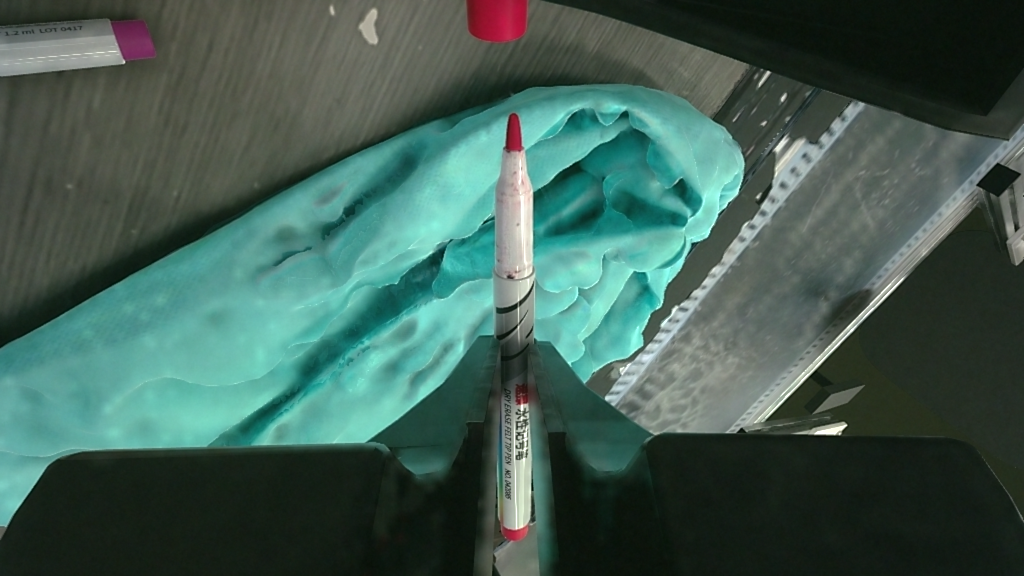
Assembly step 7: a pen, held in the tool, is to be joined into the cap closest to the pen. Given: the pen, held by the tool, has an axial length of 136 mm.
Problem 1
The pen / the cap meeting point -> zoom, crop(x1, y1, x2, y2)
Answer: crop(360, 0, 690, 330)
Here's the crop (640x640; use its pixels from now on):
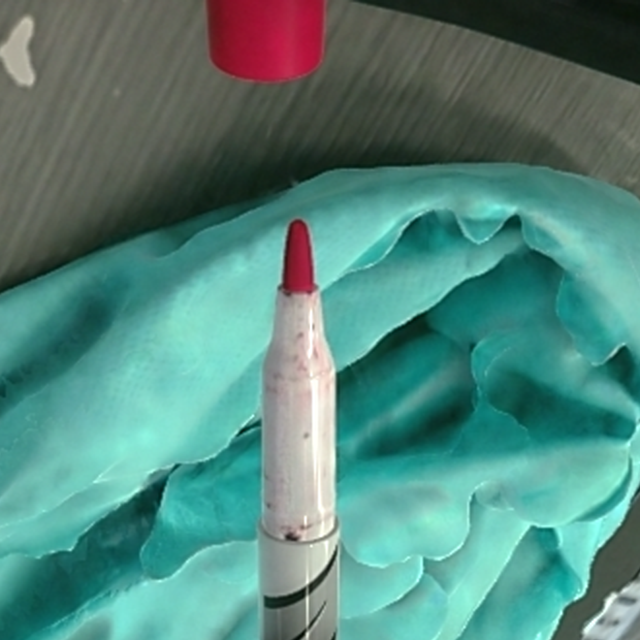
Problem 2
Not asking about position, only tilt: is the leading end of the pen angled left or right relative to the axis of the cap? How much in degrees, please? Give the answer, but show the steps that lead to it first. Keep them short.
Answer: Leading end at [298, 219]
50 mm back along its center line: [298, 616]
If it were straight, that would be at [291, 549]
The difference has a component of 6.0 px right
At about 7.6 px/mm, that's 6.0 / 7.6 = 0.8 mm
Its tail end leans asin(0.8 / 50) = 1° that way, so its leading end points left
Answer: left, 1°
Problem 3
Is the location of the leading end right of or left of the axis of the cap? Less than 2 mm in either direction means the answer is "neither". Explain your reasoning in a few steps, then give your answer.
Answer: Leading end at [298, 219], cap at [265, 57]
Gap along the axis ≈ 14.5 mm
Pushed straight in, it lands at [300, 78]
Its miss has a component of 35.0 px right
Scale that way ≈ 10.71 px/mm
Offset = 35.0 / 10.71 = 3.3 mm
Answer: right
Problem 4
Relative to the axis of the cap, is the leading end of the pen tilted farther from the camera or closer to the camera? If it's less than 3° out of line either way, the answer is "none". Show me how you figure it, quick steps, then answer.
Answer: Leading end at [298, 219]
50 mm back along its center line: [298, 616]
If it were straight, that would be at [291, 549]
The difference has a component of 75.8 px closer to the camera
At about 5.77 px/mm, that's 75.8 / 5.77 = 13.1 mm
Its tail end leans asin(13.1 / 50) = 15° that way, so its leading end points farther from the camera
Answer: farther
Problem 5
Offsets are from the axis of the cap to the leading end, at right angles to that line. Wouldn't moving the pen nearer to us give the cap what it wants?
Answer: No
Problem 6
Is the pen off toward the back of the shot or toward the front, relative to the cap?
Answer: Toward the front
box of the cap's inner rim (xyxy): [218, 36, 313, 78]
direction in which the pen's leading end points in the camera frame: [0.00, -0.84, -0.54]
